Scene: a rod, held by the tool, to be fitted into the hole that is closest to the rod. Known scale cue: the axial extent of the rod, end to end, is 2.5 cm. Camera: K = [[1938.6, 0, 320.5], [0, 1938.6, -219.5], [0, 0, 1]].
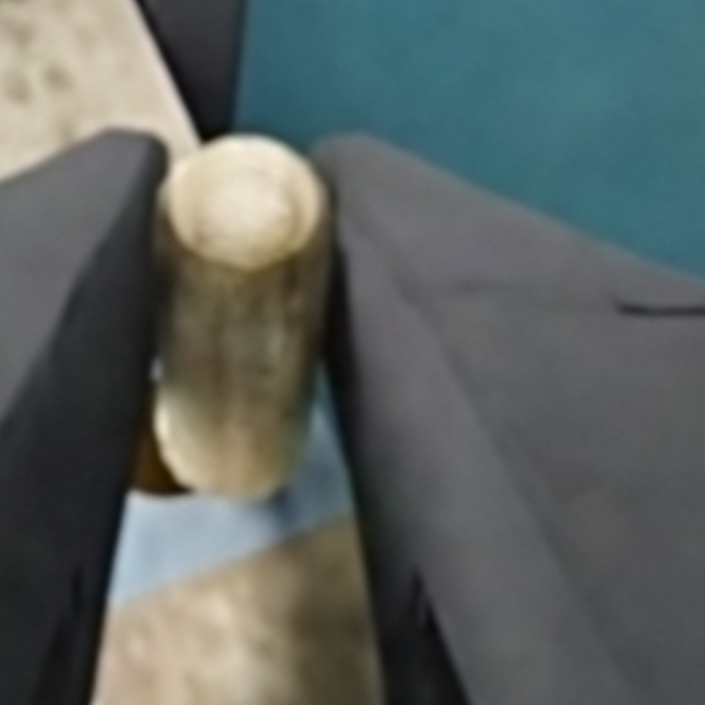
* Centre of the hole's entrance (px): (171,435)
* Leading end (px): (236,440)
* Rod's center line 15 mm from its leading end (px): (240,306)
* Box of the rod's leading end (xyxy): [161, 370, 310, 513]
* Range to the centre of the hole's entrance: 11.4 cm
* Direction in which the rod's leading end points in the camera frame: [-0.05, 0.68, 0.74]
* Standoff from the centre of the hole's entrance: 0.0029 m
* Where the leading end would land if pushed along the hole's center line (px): (241,472)
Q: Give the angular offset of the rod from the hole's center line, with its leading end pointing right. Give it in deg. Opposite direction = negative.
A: -4
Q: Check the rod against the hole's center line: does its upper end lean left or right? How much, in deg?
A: 4° right
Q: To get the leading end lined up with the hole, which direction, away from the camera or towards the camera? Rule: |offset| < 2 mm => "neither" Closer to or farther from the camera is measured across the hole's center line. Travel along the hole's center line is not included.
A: Away
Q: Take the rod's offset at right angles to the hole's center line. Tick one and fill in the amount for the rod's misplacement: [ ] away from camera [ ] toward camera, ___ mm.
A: Toward camera, 3.2 mm
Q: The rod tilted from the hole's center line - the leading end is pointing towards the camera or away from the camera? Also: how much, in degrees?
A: 12° away
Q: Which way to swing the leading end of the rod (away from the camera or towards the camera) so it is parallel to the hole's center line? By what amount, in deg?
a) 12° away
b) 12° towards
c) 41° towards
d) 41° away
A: b
